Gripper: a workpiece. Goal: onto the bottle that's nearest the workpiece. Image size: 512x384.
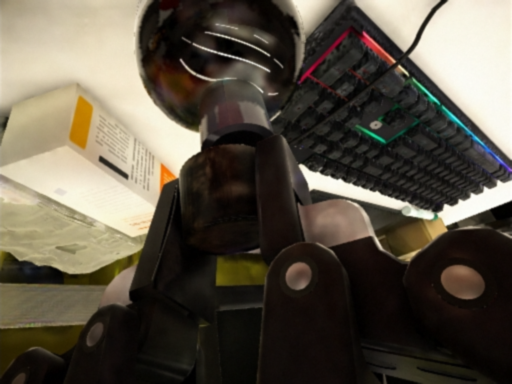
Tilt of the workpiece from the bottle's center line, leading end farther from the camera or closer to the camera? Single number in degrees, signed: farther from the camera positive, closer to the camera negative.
1

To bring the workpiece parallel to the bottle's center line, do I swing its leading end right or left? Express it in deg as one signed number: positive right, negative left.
0

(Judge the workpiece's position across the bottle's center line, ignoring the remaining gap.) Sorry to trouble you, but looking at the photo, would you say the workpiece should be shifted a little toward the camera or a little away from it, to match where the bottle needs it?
toward

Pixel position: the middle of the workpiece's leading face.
(226, 173)

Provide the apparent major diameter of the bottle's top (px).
76

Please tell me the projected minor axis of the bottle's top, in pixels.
46

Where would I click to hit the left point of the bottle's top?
(200, 155)

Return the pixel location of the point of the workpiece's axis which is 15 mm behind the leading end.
(233, 220)

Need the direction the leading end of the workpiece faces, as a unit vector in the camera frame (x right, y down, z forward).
[-0.17, -0.86, 0.48]

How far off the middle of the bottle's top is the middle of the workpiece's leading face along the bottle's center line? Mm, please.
5.9 mm

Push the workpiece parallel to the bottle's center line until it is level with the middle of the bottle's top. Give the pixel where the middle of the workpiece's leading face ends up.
(224, 157)

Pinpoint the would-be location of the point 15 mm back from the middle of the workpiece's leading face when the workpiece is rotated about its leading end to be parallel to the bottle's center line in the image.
(233, 220)
